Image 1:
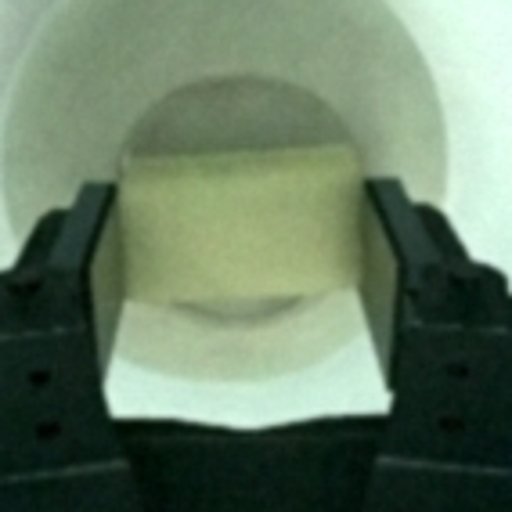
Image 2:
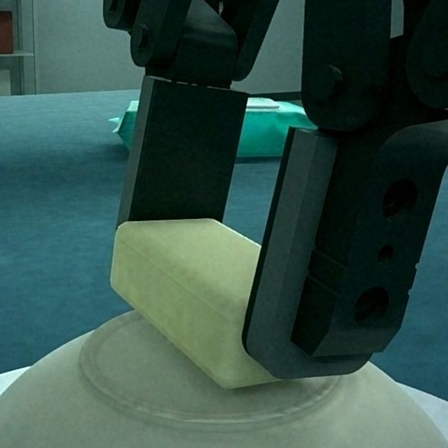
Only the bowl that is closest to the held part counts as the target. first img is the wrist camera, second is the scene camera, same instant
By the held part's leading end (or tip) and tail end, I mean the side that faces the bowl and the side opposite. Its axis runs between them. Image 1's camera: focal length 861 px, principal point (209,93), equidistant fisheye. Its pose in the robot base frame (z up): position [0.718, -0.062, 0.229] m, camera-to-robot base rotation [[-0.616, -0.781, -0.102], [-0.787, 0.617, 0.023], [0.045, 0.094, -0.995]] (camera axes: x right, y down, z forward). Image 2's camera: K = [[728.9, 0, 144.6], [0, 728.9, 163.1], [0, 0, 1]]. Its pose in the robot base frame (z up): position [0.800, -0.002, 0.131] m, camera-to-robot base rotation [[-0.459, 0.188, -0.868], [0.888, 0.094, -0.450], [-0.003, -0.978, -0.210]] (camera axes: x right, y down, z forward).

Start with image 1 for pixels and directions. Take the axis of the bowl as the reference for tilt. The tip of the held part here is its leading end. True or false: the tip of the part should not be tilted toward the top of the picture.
True

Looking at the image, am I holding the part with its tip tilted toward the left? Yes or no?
No

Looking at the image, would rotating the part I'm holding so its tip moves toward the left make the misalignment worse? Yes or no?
No

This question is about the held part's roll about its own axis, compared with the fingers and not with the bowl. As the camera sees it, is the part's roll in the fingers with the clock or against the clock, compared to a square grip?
against the clock

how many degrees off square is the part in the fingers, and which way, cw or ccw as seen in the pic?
3° ccw

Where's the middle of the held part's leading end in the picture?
(240,210)

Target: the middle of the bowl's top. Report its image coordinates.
(239,203)

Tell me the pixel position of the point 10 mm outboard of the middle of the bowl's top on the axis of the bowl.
(243,215)

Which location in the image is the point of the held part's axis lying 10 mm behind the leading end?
(241,229)

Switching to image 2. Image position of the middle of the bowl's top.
(209,354)

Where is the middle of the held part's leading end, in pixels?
(212,329)

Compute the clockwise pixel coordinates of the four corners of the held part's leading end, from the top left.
(106,289), (203,280), (338,375), (224,398)

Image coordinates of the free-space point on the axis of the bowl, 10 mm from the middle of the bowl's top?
(210,305)

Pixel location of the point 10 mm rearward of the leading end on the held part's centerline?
(219,279)

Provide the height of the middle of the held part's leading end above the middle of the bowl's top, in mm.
5.3

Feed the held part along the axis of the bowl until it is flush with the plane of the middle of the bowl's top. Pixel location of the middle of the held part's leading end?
(211,355)

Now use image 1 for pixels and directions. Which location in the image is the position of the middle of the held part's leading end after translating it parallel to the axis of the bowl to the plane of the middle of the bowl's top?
(238,204)
